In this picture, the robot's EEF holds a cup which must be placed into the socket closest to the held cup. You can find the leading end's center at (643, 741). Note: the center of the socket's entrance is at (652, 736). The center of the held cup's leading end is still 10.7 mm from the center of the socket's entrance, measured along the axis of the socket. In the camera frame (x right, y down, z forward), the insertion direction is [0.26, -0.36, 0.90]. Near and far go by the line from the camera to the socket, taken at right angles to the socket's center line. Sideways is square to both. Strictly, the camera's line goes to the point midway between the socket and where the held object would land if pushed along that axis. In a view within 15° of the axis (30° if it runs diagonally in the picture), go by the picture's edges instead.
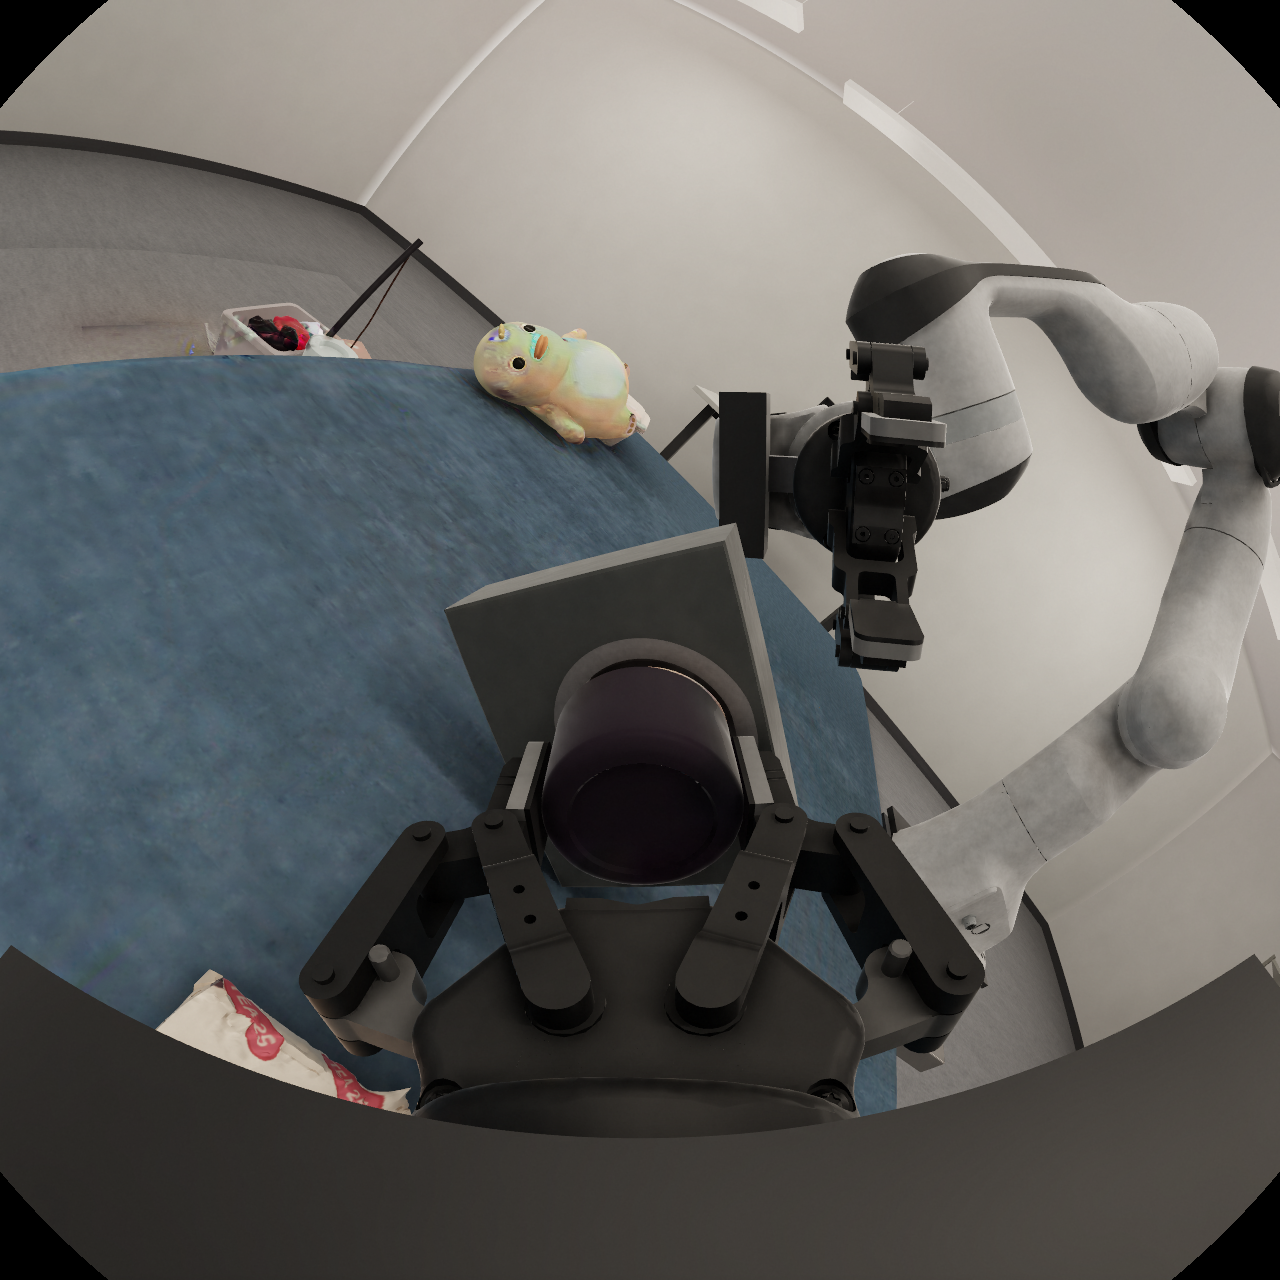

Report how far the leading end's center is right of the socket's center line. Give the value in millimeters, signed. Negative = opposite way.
-2.0
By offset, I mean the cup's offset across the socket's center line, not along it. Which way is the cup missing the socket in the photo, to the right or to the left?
It's missing it to the left.
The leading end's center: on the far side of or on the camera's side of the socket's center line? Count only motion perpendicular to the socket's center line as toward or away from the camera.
Camera's side
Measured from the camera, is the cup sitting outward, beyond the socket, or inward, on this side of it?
Inward
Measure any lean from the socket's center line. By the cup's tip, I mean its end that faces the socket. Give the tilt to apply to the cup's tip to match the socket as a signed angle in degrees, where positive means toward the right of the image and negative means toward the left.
+14°
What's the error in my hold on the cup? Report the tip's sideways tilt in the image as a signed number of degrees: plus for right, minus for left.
-14°
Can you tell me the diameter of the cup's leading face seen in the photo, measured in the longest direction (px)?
168 px
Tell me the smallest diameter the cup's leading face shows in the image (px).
142 px
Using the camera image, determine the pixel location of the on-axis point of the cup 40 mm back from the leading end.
(643, 818)
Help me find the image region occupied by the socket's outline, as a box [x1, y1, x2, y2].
[573, 659, 737, 804]
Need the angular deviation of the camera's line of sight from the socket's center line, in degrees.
34°
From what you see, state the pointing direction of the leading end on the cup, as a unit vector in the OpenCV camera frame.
[0.01, -0.38, 0.93]
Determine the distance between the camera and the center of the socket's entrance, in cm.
20.5 cm
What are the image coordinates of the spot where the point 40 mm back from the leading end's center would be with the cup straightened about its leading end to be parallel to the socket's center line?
(607, 813)
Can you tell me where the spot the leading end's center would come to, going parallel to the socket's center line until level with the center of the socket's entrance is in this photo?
(651, 726)
